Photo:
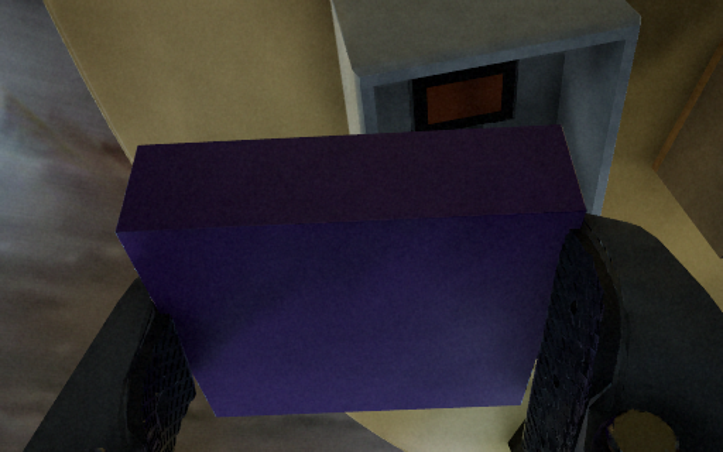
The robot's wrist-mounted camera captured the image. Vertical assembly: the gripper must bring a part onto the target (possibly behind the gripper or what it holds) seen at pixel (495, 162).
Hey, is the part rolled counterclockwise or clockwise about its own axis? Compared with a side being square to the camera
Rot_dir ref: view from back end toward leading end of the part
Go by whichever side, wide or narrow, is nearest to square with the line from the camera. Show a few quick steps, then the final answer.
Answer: Across its leading end, its midline runs from (189, 264) to (529, 249)
Square to the camera, that would run from (187, 261) to (528, 253)
So it's rolled about 2° counterclockwise
So: counterclockwise
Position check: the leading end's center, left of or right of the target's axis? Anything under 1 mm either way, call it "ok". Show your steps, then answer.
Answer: Leading end at (358, 257), target at (495, 162)
Gap along the axis ≈ 22.7 mm
Pushed straight on, it lands at (341, 181)
Its miss has a component of 152.0 px left
Scale that way ≈ 4.57 px/mm
Offset = 152.0 / 4.57 = 33.3 mm
So: left
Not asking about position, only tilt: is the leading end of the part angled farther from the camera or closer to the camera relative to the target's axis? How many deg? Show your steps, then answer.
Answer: Leading end at (358, 257)
10 mm back along its center line: (359, 301)
If it were straight, that would be at (367, 296)
The difference has a component of 2.6 px farther from the camera
At about 3.51 px/mm, that's 2.6 / 3.51 = 0.7 mm
Its back end leans asin(0.7 / 10) = 4° that way, so its leading end points closer to the camera
So: 4° closer
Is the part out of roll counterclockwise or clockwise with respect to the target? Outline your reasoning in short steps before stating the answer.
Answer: Across its leading end, its midline runs from (189, 264) to (529, 249)
Matched to the target, that would run from (191, 269) to (530, 244)
So it's rolled about 3° clockwise
So: clockwise
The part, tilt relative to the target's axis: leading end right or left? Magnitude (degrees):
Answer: 10° right
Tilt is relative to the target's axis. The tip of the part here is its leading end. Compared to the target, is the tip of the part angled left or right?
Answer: Right.
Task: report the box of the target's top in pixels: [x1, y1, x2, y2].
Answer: [354, 21, 645, 271]
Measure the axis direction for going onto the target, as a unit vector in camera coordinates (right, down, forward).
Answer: [-0.17, -0.69, 0.70]
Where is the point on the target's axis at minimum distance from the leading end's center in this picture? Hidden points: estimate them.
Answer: (531, 233)
